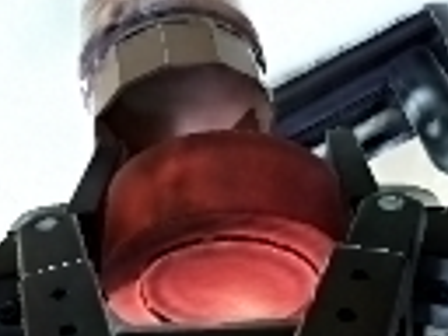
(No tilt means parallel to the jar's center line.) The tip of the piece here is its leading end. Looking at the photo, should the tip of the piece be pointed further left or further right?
It should be pointed further left.
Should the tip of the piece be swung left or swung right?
It should be swung left.
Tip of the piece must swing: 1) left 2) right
1
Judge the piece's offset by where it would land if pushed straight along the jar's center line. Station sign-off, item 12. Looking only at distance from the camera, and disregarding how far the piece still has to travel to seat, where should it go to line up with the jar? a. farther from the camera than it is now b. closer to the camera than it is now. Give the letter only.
b
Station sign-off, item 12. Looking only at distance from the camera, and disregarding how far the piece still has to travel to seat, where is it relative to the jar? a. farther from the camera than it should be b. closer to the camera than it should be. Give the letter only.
a
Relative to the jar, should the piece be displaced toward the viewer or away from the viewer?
Toward the viewer
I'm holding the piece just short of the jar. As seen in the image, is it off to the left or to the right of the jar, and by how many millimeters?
To the right, 5.3 mm
